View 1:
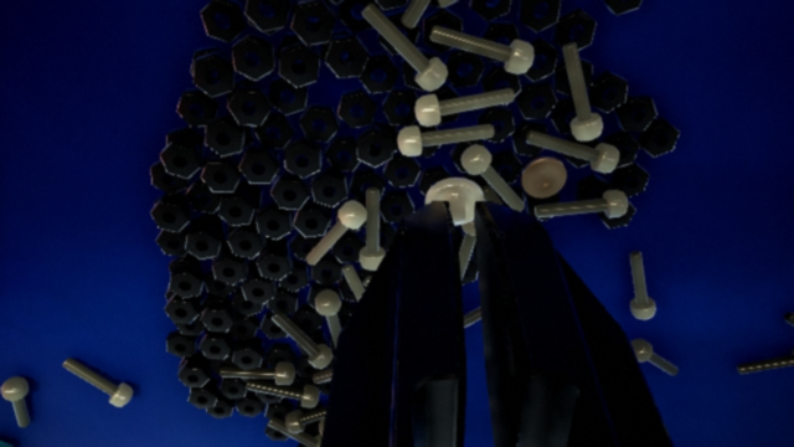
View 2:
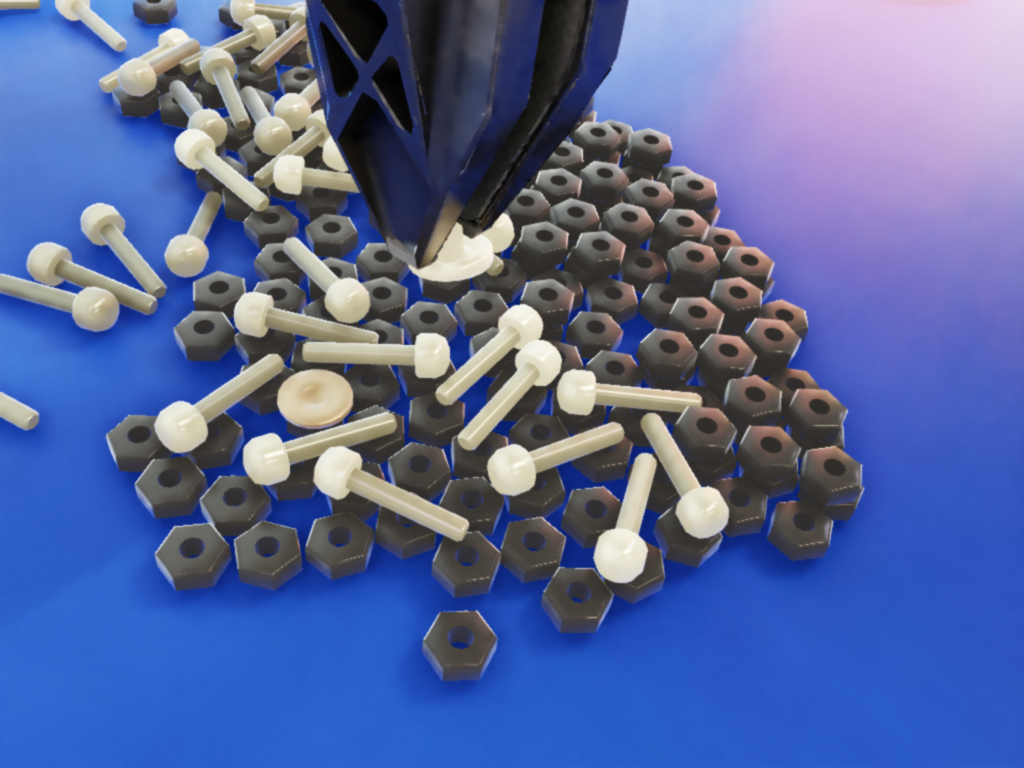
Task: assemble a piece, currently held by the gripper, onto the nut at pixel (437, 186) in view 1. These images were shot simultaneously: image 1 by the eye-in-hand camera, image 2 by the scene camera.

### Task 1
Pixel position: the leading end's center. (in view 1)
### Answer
[454, 199]
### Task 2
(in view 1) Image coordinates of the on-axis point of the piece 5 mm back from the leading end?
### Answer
[455, 217]
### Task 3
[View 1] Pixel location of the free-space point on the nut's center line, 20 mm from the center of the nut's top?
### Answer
[447, 234]
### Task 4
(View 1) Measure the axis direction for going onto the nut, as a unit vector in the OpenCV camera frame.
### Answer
[-0.04, -0.53, 0.85]
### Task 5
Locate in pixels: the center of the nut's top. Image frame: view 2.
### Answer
[429, 317]
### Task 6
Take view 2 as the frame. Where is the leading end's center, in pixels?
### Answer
[450, 260]
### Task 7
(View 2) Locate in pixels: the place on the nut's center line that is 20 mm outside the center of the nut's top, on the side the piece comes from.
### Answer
[435, 208]
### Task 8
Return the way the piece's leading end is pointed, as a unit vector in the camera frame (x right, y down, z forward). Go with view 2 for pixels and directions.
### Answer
[0.04, 0.82, 0.57]
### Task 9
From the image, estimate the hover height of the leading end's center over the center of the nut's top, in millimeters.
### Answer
15
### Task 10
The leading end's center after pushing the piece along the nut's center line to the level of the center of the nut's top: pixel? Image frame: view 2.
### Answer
[445, 340]
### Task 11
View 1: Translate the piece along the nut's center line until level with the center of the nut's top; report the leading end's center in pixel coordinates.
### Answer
[445, 166]
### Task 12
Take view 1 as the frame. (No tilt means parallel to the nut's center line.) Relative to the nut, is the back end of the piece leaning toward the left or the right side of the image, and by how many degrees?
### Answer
Toward the left side, 6 degrees
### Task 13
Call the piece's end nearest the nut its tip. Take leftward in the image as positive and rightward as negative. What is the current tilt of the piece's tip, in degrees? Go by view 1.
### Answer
-6°
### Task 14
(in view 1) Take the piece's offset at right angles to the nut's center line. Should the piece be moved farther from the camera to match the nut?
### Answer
Yes
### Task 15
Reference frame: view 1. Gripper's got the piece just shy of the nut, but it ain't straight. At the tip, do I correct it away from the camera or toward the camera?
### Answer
Away
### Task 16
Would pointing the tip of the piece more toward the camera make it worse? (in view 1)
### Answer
Yes
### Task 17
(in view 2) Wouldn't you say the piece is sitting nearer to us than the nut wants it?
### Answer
Yes
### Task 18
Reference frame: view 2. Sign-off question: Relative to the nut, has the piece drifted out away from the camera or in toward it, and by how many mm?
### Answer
In toward the camera, 5 mm
